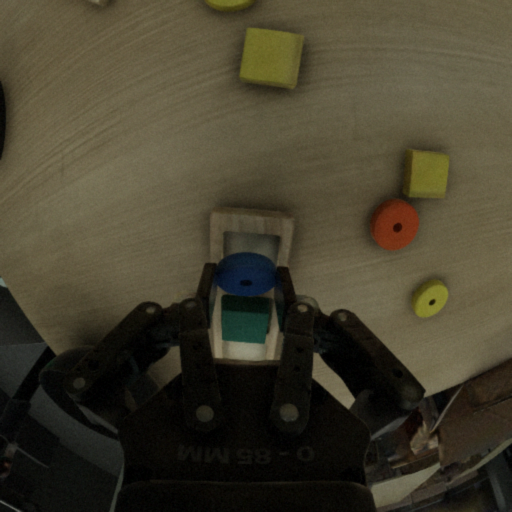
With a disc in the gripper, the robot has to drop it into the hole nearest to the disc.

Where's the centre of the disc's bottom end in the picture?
(246, 268)

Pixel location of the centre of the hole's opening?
(250, 259)

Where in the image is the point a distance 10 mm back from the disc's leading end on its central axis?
(246, 282)

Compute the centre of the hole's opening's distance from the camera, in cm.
17.6 cm

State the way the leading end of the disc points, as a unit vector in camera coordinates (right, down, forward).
[-0.01, -0.81, 0.59]

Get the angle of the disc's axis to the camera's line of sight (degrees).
57°

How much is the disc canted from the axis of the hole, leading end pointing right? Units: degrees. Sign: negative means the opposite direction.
-5

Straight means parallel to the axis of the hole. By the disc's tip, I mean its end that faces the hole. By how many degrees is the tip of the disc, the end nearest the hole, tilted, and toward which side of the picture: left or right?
5° to the left

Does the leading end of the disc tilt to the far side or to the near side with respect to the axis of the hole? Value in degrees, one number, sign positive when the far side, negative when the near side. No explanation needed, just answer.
-25

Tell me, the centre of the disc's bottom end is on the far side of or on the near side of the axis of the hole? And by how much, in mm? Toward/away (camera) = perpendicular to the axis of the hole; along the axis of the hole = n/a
Near side, 0.1 mm

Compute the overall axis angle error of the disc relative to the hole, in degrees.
25°
